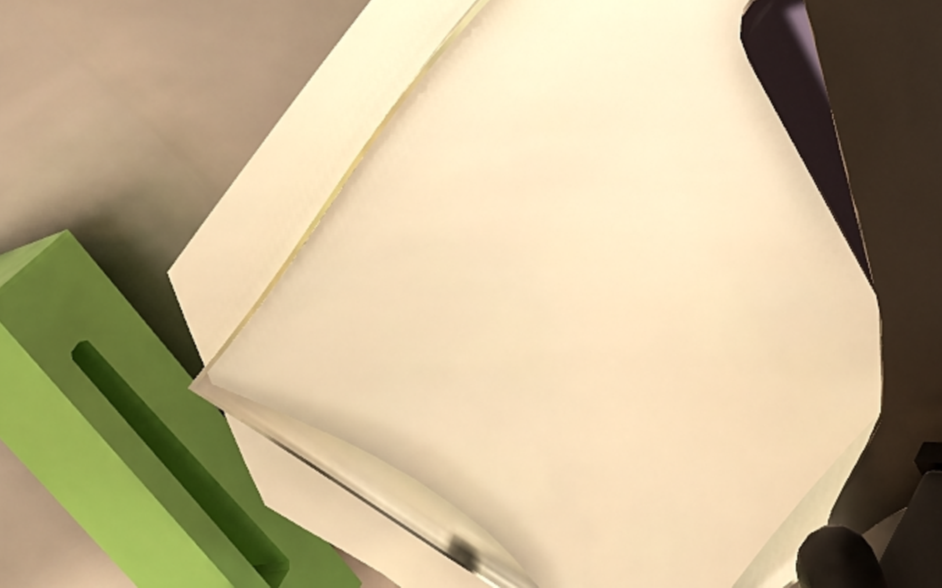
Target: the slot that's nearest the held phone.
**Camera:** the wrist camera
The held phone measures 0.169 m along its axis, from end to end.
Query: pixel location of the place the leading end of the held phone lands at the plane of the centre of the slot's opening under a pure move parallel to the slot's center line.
[172, 366]
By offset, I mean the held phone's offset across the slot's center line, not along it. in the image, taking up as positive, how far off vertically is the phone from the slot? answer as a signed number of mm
+23 mm
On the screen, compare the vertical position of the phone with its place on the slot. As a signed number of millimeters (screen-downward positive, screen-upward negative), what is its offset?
-23 mm
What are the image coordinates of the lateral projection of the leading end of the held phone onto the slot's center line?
[856, 327]
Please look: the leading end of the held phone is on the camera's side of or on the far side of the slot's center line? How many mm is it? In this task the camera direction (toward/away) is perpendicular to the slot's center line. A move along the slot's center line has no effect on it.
Far side, 1 mm
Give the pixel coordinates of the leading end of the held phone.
[825, 190]
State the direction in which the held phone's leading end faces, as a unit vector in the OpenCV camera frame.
[-0.84, 0.26, 0.47]
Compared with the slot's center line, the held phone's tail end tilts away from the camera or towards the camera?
Away
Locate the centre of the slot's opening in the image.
[186, 465]
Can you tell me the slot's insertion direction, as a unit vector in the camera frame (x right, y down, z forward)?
[-0.81, 0.25, 0.52]
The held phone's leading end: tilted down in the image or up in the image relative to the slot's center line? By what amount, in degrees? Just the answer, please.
Down, 1 deg
